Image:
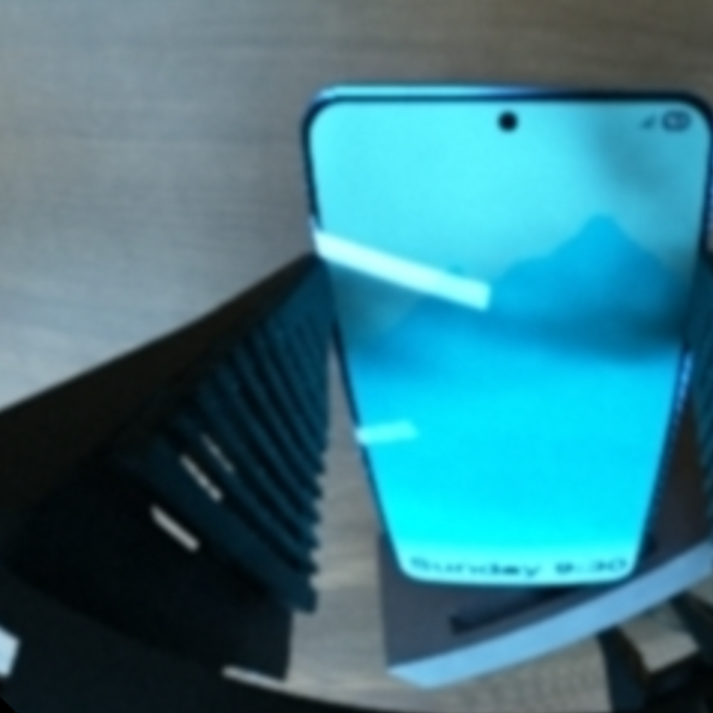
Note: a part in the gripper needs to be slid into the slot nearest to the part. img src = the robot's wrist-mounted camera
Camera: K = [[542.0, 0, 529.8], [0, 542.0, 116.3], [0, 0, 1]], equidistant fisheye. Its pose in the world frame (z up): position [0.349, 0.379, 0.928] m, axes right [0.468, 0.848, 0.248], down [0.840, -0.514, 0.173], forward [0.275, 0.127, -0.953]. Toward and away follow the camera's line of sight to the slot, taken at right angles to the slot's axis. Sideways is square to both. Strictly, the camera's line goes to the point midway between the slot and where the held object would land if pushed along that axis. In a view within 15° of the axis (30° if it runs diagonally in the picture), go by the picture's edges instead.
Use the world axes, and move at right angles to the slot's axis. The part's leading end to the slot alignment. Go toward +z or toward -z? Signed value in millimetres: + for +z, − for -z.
1.3
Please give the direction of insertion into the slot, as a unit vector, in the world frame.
[1.00, -0.04, 0.00]
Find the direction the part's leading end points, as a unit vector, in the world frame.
[0.88, -0.48, -0.05]
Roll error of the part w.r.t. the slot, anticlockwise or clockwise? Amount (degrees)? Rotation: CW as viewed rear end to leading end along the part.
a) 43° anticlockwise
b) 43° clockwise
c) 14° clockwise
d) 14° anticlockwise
c
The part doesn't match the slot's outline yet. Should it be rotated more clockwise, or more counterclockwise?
It should be rotated more counterclockwise.
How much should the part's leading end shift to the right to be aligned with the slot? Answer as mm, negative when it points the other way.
3.3
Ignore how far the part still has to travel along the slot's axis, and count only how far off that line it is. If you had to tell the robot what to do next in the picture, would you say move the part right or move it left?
I'd say move it right.
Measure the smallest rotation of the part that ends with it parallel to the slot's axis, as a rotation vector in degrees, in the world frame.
[0, -3, 26]
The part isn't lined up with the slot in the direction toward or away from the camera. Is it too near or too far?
Too far
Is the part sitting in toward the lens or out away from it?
out
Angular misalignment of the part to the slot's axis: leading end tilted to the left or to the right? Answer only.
Left
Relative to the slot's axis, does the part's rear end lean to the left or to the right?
Right
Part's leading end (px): (516, 576)
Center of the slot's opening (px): (549, 587)
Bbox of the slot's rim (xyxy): [448, 526, 659, 636]
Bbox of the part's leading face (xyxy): [411, 561, 622, 581]
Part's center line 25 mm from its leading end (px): (515, 536)
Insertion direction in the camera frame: [0.43, 0.86, 0.27]
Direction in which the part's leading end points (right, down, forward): [-0.01, 0.97, 0.23]
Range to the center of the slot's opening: 19.3 cm
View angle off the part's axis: 28°
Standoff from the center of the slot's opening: 13.7 mm
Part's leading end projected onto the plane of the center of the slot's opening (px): (536, 590)
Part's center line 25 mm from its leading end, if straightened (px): (475, 544)
